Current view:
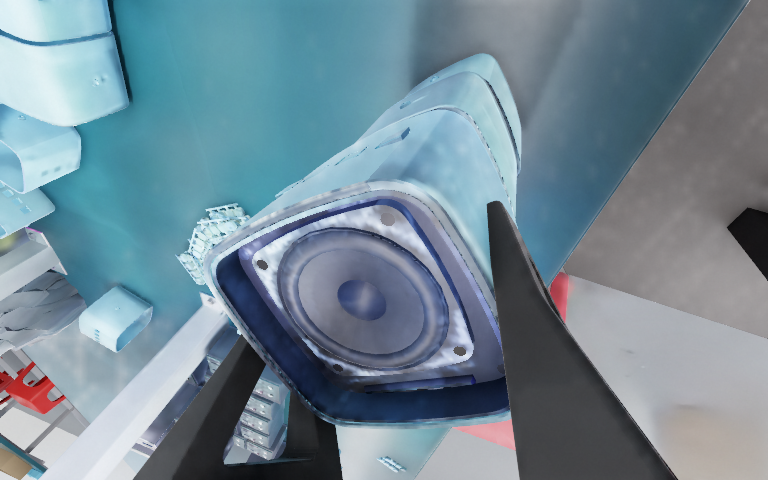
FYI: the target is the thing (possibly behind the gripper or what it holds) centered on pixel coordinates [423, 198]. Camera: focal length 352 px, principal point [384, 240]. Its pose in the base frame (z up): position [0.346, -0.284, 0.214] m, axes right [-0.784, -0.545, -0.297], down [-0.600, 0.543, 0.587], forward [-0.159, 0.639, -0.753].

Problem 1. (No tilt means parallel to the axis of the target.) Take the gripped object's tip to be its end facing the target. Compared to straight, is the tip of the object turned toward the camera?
No
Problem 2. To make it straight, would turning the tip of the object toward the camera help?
Yes
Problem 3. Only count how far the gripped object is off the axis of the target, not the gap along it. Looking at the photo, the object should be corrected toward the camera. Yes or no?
No
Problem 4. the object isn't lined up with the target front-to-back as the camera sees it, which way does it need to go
back, away from the camera
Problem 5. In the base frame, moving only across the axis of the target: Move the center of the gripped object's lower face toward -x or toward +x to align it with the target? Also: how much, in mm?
-x, 3 mm
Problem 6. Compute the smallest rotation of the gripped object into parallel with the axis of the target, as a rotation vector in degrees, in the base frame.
[-5, -3, 0]
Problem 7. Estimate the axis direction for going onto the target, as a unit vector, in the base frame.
[0.00, 0.00, -1.00]
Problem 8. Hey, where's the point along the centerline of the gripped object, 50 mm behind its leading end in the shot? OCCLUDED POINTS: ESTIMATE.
[373, 301]
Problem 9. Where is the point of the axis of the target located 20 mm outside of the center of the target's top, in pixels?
[414, 220]
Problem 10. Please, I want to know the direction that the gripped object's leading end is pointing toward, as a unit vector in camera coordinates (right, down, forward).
[0.29, -0.50, 0.81]
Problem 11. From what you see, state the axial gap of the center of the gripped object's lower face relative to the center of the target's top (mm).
32 mm
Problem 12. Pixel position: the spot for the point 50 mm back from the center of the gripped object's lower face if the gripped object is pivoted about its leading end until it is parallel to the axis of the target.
[372, 313]
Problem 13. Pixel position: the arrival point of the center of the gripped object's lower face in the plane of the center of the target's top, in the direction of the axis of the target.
[428, 184]
